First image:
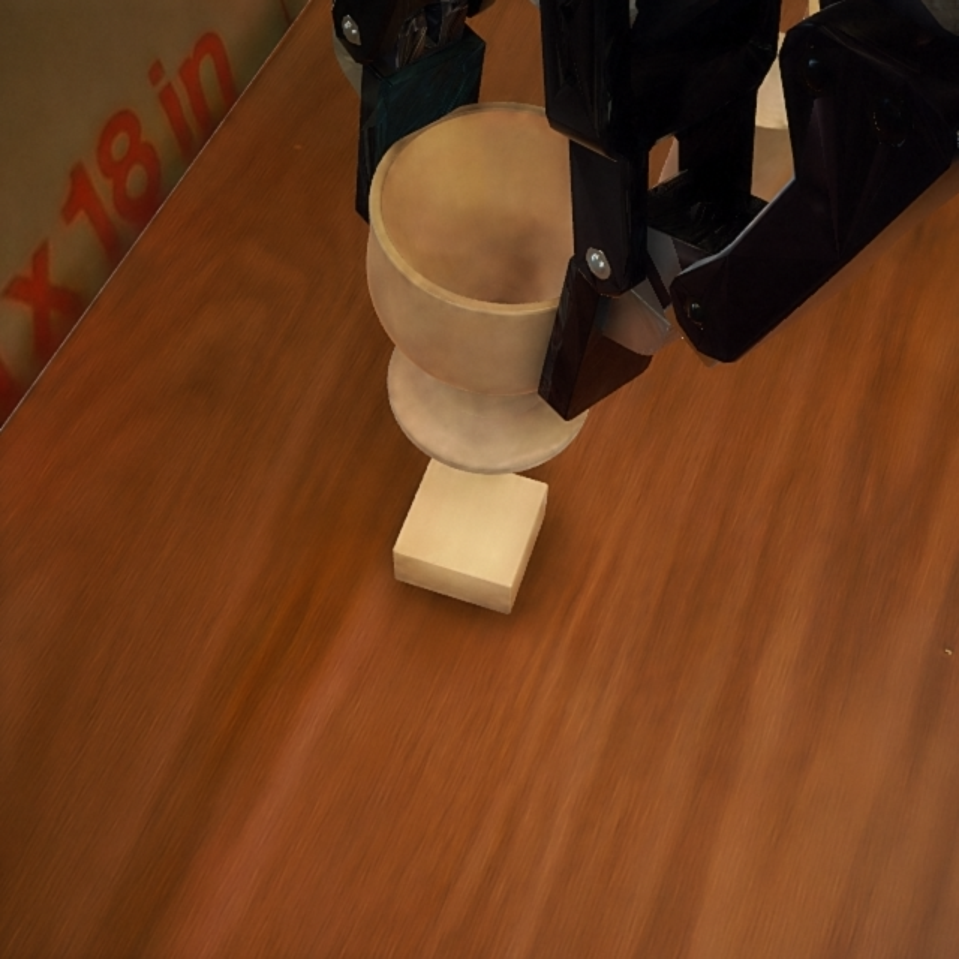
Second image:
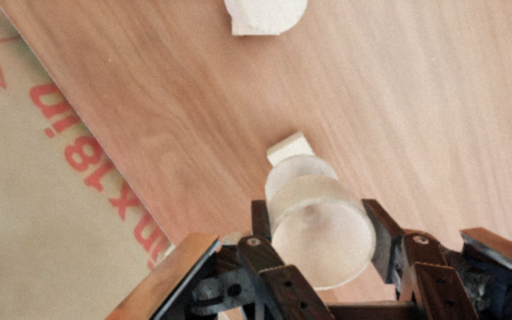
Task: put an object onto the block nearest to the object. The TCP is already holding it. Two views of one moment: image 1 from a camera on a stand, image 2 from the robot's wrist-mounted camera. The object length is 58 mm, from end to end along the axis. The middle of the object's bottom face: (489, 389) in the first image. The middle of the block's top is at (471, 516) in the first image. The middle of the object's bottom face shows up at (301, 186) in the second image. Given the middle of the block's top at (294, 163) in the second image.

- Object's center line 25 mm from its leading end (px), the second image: (308, 208)
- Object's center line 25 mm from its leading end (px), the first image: (496, 316)

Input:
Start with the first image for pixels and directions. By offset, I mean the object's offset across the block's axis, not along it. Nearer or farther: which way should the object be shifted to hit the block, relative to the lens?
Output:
Nearer

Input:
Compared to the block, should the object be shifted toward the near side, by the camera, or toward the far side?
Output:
Toward the near side, 4.1 mm.
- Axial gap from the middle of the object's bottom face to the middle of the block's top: 46.5 mm

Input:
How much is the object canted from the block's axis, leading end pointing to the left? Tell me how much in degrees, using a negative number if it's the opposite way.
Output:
1

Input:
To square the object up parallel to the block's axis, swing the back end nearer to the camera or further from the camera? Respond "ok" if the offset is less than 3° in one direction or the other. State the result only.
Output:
ok
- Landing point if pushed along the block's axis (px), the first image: (482, 501)
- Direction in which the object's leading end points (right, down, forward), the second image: [-0.03, -0.37, 0.93]
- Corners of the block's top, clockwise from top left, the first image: (433, 447), (550, 482), (512, 588), (390, 550)
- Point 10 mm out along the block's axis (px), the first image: (472, 494)
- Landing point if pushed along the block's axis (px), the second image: (292, 157)
